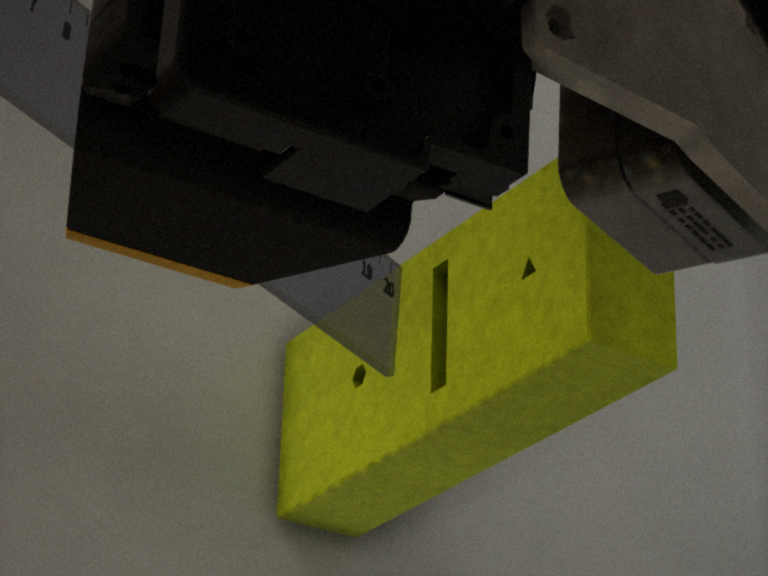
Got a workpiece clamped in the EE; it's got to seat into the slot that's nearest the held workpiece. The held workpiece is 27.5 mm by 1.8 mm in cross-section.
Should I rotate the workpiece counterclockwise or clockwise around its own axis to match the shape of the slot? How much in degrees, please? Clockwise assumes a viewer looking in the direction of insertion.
Counterclockwise, 3 deg
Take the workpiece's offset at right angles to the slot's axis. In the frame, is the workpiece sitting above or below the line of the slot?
Below
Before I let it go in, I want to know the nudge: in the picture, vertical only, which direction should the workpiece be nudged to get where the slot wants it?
Up
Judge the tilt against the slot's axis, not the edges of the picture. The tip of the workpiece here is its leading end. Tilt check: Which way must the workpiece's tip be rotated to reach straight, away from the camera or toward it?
The tip must be rotated 25° toward the camera.
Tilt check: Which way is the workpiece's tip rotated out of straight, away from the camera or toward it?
The tip is rotated 25° away from the camera.
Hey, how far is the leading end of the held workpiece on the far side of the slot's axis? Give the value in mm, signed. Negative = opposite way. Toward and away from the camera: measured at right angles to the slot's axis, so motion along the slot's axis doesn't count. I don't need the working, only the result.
+4.0
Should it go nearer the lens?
Yes
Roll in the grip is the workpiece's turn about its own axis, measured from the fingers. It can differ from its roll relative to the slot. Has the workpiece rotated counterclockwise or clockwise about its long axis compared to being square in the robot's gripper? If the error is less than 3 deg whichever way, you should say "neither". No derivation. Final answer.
neither
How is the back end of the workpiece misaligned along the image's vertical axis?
Tilted up
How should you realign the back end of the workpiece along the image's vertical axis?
Tilt it down
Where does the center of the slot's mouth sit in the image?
(439, 325)
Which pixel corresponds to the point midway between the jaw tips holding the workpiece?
(120, 116)
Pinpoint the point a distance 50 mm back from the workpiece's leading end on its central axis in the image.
(278, 231)
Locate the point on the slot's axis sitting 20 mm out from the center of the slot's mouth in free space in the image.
(365, 302)
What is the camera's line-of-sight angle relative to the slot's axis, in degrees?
60 deg
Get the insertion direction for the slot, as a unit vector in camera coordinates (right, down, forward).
[0.84, 0.27, 0.47]
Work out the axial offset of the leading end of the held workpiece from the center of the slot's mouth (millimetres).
9.2 mm
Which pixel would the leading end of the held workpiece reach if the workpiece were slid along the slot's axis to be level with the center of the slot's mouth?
(428, 332)
